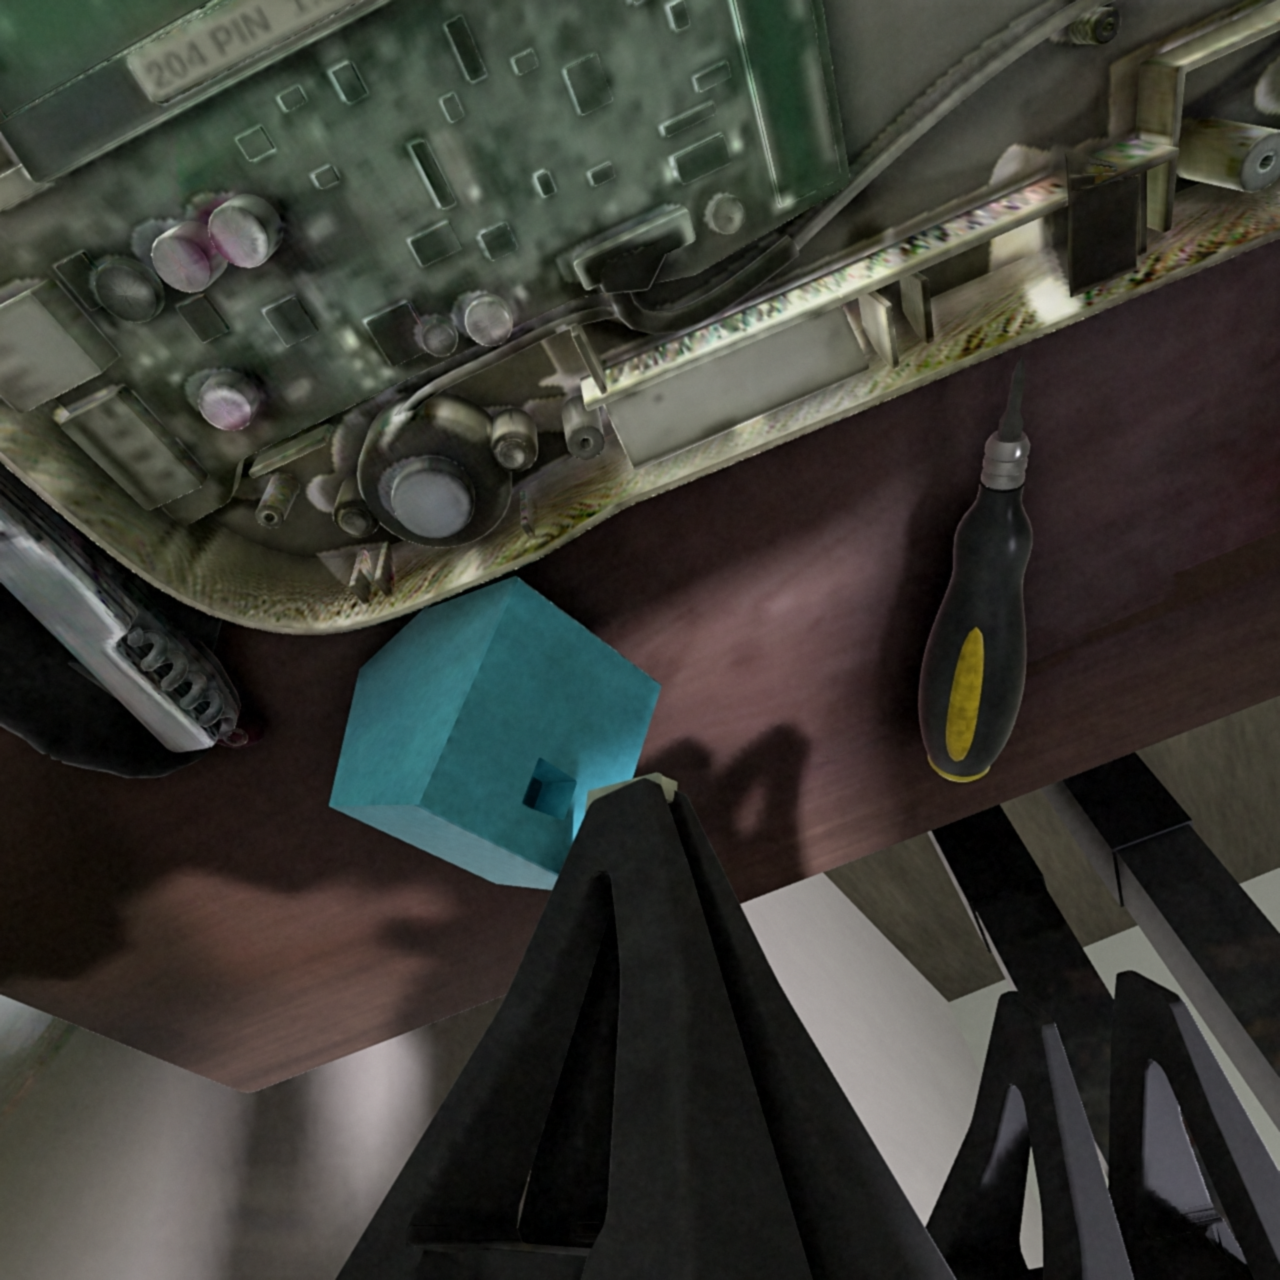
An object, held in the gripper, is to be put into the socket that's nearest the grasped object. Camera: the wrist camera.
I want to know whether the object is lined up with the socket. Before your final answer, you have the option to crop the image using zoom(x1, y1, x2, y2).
zoom(470, 660, 710, 900)
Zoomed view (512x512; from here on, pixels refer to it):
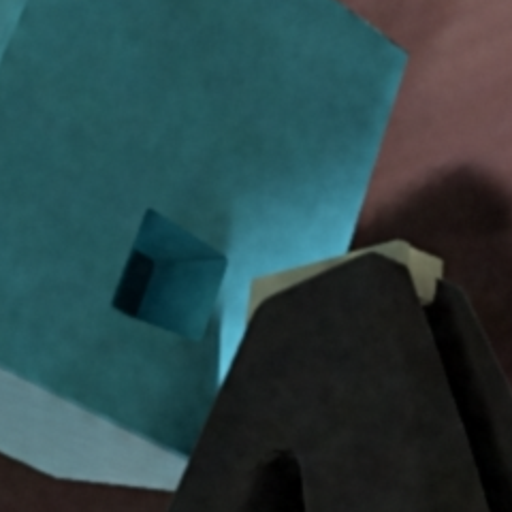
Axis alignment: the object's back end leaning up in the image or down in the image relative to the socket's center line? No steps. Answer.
up
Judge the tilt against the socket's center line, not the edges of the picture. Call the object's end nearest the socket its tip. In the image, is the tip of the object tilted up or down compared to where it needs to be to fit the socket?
down
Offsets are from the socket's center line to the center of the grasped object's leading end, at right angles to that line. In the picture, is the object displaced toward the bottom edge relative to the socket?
Yes
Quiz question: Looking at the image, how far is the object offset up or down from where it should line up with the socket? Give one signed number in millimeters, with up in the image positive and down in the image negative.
-2.7 mm
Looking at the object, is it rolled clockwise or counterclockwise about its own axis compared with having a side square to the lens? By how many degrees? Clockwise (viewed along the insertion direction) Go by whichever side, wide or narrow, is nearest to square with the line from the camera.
clockwise, 25.6°
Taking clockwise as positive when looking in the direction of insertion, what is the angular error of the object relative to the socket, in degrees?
-8.1°
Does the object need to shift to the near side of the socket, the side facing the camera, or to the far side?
near
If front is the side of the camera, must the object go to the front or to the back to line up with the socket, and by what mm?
To the front, 3.5 mm.
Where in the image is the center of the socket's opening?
[172, 279]
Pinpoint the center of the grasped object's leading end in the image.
[270, 311]
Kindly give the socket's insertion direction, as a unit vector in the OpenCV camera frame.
[-0.69, 0.16, 0.71]
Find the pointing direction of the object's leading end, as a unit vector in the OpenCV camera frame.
[-0.67, 0.30, 0.68]
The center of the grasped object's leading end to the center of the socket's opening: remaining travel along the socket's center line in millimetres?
8.5 mm
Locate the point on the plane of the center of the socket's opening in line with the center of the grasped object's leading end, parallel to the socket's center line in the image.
[205, 311]
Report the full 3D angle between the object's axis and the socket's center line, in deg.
8.3°
